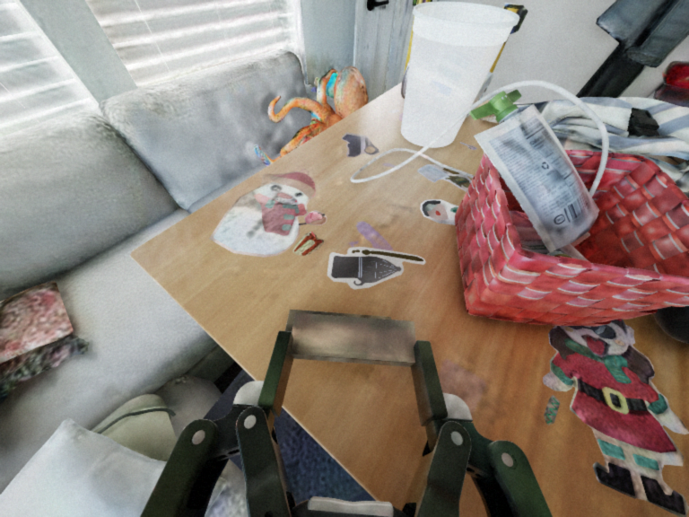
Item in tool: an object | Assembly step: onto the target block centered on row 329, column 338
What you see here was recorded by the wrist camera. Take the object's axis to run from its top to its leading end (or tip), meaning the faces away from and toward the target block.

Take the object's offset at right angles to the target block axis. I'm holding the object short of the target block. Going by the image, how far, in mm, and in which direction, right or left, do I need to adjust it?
10 mm, left
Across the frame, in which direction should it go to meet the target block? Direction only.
left
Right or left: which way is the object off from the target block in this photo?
It's off to the right.
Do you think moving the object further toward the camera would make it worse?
Yes
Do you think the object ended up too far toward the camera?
Yes
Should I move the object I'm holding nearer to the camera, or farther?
I should move it farther.
